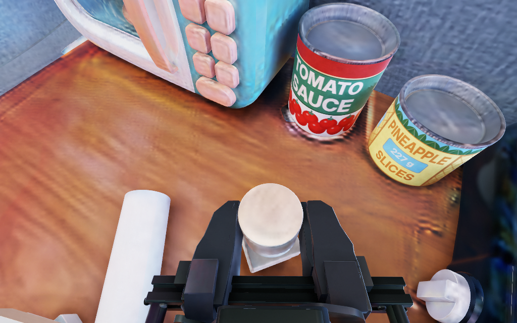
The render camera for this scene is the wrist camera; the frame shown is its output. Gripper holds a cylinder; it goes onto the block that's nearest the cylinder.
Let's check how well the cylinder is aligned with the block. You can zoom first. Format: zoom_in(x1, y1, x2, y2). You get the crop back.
zoom_in(200, 170, 330, 300)
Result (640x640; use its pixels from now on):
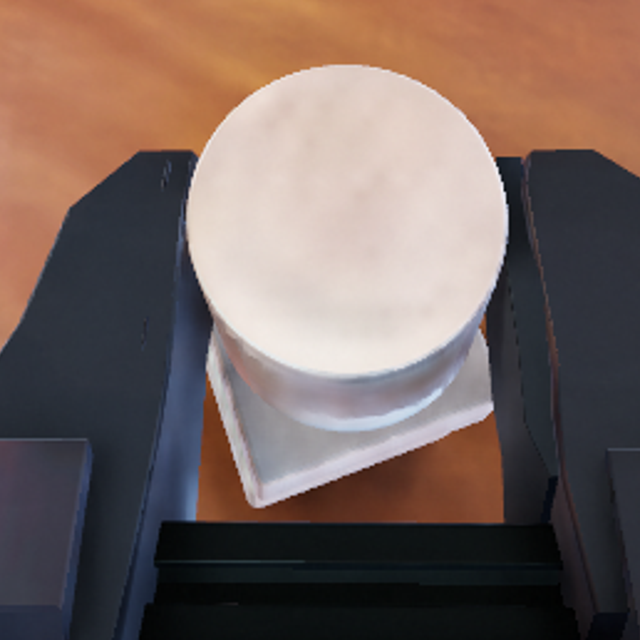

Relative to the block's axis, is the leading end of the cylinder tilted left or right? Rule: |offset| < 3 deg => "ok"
Right

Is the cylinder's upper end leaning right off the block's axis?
No

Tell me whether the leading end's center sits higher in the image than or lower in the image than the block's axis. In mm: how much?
Higher, 0.3 mm

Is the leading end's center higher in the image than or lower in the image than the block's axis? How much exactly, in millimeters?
Higher, 0.3 mm

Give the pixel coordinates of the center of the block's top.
(342, 319)

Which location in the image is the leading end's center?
(346, 292)

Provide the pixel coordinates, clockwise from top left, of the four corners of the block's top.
(182, 247), (415, 168), (511, 395), (259, 491)

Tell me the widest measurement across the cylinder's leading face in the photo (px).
267 px

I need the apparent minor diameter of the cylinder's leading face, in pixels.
262 px

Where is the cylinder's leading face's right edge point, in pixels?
(478, 291)

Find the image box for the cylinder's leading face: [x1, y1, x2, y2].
[215, 167, 478, 431]

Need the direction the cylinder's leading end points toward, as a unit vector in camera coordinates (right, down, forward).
[0.04, 0.50, 0.87]

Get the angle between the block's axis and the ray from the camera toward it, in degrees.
14.1 deg

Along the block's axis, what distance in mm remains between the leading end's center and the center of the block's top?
Can't tell exactly from nearly end-on: roughly 8 to 25 mm. A side view would settle it.

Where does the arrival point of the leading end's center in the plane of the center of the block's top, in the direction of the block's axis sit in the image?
(340, 317)

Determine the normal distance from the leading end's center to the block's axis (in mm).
0.4 mm
